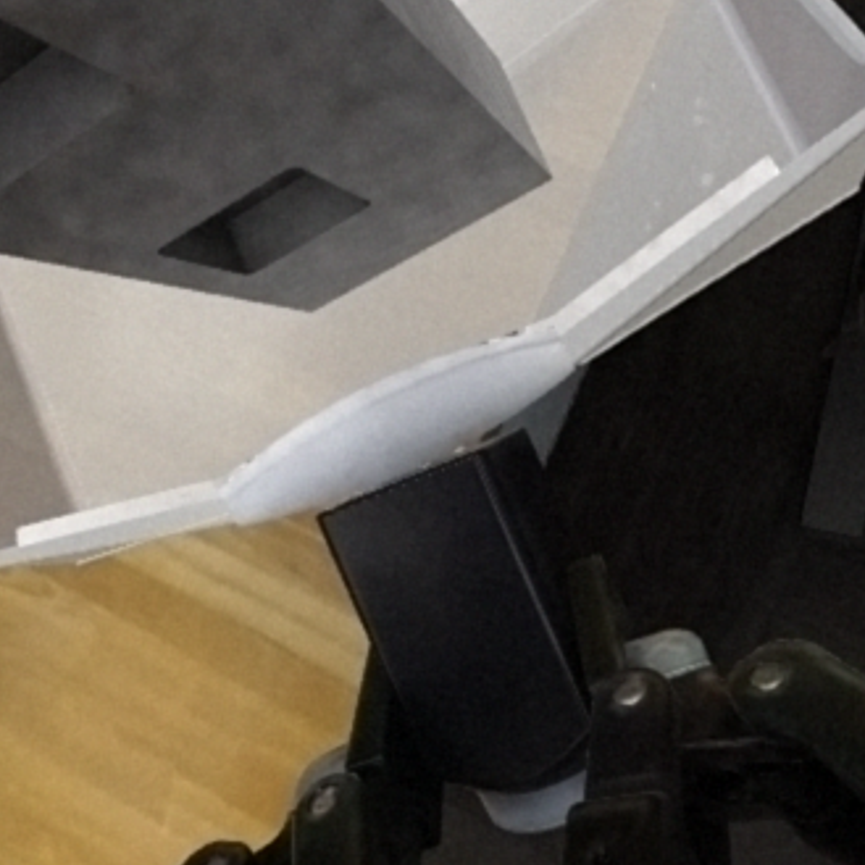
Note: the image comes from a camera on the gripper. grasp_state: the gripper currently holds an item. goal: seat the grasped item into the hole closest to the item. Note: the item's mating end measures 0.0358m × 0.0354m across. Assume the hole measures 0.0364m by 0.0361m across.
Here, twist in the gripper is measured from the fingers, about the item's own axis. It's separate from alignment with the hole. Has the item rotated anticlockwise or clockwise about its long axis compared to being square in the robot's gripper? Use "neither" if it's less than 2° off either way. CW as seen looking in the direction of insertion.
anticlockwise
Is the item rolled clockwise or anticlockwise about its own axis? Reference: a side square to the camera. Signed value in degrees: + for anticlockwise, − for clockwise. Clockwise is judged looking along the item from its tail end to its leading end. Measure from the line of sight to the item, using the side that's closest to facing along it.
21
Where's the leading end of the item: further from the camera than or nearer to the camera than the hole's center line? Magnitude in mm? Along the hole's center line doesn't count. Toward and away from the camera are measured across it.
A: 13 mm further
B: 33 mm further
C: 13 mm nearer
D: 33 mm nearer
C
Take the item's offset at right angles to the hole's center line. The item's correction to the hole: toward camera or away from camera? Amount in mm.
Away from camera, 13 mm.
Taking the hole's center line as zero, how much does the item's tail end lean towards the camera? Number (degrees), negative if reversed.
-6
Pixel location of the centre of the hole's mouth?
(269, 227)
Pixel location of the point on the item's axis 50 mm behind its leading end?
(523, 706)
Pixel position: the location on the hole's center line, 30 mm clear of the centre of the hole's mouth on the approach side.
(321, 352)
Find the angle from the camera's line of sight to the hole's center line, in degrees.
68°
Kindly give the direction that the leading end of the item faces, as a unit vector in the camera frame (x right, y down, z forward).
[-0.38, -0.92, 0.01]
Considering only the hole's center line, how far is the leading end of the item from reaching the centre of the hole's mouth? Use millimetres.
62 mm
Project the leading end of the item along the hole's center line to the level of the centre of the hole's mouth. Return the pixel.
(305, 184)
